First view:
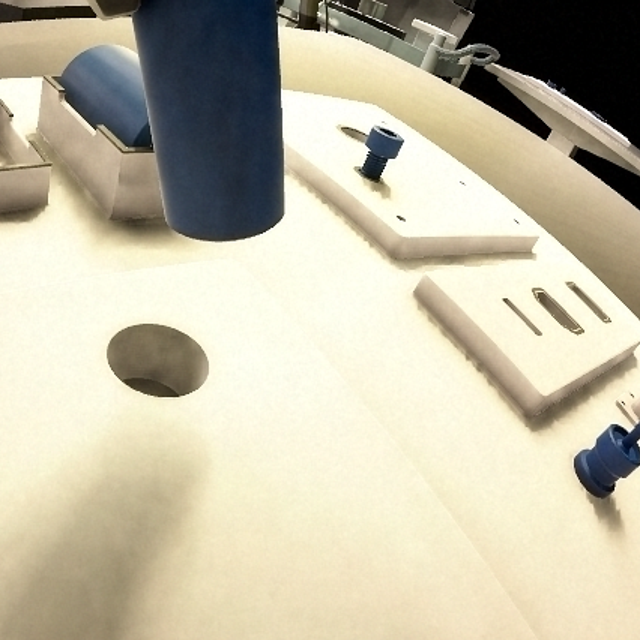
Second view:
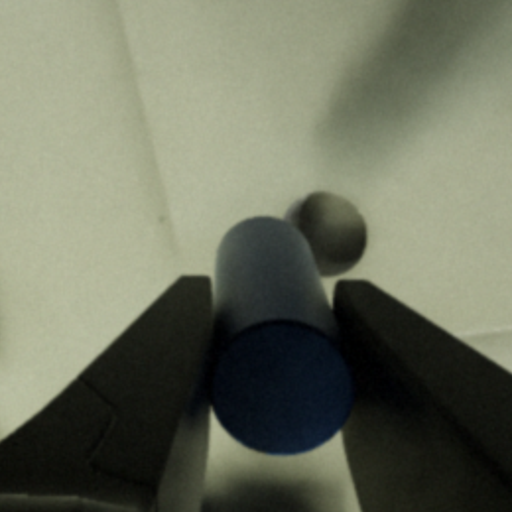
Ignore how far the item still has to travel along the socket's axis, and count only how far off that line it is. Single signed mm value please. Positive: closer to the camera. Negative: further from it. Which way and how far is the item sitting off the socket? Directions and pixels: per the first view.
-2.3

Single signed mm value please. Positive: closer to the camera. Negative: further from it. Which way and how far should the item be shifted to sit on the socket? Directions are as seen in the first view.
2.3

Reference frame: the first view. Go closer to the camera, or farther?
Closer.

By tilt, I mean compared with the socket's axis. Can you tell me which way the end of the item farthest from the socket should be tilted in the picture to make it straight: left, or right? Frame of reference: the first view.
Right

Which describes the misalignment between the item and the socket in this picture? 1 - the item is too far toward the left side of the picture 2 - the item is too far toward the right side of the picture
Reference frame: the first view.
2

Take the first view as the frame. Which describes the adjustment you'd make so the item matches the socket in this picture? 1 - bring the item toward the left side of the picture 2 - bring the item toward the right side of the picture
1

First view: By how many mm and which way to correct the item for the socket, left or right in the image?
3.3 mm left
